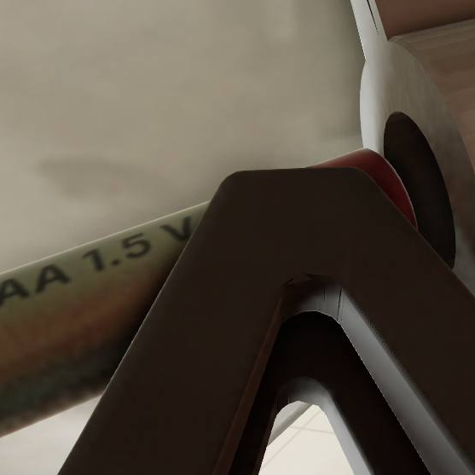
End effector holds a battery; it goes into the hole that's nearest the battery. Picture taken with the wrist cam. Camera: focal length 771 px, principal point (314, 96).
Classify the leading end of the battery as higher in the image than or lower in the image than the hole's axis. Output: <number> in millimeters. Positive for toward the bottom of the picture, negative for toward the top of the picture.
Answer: 0
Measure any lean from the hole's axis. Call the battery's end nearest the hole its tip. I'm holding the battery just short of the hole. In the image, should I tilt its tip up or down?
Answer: Down
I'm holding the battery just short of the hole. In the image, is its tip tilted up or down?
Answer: Up
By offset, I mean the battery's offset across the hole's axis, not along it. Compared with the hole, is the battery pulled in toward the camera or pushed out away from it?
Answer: Pushed out
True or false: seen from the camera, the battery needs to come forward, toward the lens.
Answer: True
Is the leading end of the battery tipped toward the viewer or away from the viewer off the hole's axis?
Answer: Away
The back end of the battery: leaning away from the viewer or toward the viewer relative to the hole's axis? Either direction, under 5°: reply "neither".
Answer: Toward
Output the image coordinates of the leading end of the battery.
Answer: (396, 202)
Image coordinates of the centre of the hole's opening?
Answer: (416, 194)
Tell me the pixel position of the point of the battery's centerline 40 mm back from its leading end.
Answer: (30, 342)
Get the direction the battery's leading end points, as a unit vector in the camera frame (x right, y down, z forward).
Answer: [0.90, -0.28, 0.34]
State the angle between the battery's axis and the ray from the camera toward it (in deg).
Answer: 67°
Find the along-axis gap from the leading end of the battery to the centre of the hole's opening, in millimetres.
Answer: 1 mm
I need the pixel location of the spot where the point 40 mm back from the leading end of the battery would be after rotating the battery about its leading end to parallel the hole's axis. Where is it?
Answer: (27, 305)
